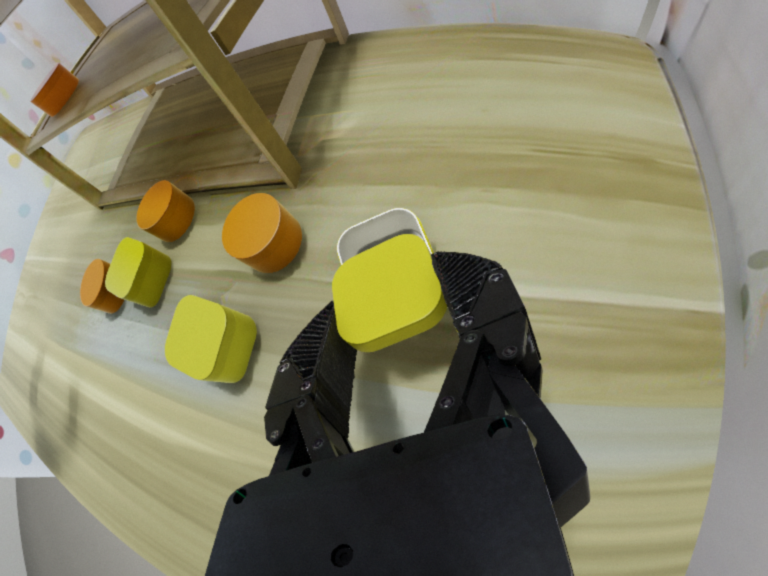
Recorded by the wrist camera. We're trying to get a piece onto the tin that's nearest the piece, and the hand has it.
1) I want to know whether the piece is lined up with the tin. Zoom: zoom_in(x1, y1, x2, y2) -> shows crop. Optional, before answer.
zoom_in(280, 160, 590, 470)
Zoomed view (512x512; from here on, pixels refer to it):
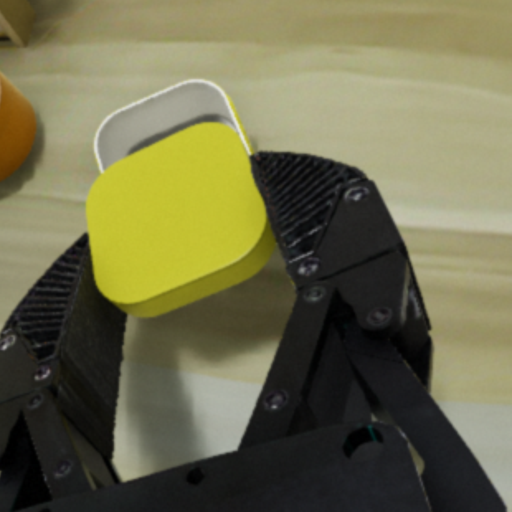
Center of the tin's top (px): (170, 155)
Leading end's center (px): (182, 224)
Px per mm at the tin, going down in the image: 2.6
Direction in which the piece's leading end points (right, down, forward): [0.42, 0.51, 0.75]
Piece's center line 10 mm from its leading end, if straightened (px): (174, 216)
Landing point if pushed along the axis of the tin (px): (193, 236)
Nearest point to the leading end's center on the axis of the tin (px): (158, 138)
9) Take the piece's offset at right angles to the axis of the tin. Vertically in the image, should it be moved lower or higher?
Higher
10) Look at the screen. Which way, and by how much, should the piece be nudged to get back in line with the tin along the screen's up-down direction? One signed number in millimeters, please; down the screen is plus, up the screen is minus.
-30.2 mm
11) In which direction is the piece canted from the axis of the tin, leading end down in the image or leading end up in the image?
Down
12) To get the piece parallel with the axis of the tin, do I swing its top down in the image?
Yes
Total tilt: 19.0°
